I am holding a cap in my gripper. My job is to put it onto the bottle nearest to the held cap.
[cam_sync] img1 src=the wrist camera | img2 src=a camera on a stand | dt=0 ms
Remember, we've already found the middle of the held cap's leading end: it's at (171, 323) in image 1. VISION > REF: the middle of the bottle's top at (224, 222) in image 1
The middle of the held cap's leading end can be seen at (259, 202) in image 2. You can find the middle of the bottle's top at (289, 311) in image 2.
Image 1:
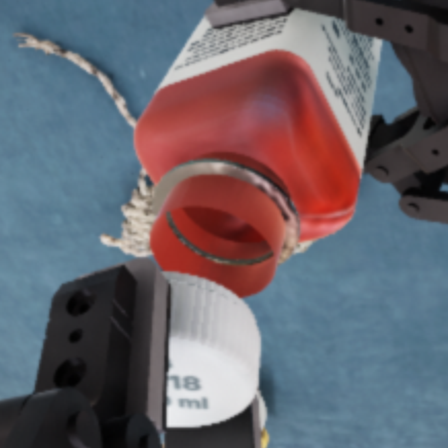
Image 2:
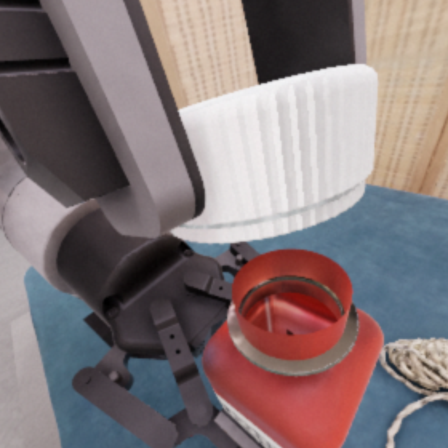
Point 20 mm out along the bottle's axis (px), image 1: (203, 274)
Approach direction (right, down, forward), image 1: [0.28, -0.54, 0.80]
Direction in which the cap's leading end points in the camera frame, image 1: [0.08, -0.57, 0.82]
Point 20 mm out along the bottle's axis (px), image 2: (288, 267)
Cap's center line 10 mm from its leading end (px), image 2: (250, 149)
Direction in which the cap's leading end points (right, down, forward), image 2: [0.23, 0.83, 0.51]
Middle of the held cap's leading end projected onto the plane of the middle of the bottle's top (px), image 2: (271, 321)
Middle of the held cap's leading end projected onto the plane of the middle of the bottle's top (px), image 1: (221, 203)

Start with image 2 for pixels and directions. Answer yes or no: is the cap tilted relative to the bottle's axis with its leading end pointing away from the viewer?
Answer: No

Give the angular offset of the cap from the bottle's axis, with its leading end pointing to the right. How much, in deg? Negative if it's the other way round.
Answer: 4

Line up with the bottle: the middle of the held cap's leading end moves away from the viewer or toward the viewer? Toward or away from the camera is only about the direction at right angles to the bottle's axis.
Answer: Away

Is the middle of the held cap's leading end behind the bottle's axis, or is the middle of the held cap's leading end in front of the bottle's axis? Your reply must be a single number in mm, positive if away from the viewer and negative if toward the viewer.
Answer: -4

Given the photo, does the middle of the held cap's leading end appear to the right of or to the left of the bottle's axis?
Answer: Left

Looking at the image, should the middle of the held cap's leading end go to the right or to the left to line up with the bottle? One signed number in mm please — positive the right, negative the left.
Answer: 6
